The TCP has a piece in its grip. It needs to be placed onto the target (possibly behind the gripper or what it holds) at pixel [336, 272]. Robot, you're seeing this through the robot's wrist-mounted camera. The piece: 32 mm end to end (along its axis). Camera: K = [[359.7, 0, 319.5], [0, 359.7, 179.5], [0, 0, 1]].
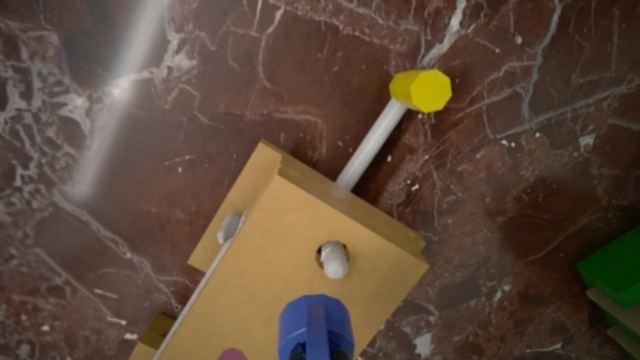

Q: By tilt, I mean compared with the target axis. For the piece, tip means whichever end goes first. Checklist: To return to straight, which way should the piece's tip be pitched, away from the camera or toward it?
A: The tip should be pitched 11.9° away from the camera.
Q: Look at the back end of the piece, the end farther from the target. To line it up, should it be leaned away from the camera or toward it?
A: Toward it
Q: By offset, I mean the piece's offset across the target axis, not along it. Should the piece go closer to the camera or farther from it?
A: Farther
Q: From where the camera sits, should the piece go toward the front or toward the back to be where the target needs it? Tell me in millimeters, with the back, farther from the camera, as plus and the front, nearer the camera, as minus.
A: +1.5 mm
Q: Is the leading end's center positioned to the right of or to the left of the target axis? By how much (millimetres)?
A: Left, 9.2 mm
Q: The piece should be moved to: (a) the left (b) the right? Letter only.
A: b
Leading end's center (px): (314, 318)
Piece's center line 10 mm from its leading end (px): (316, 347)
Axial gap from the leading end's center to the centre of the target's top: 27.5 mm
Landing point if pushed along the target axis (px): (312, 271)
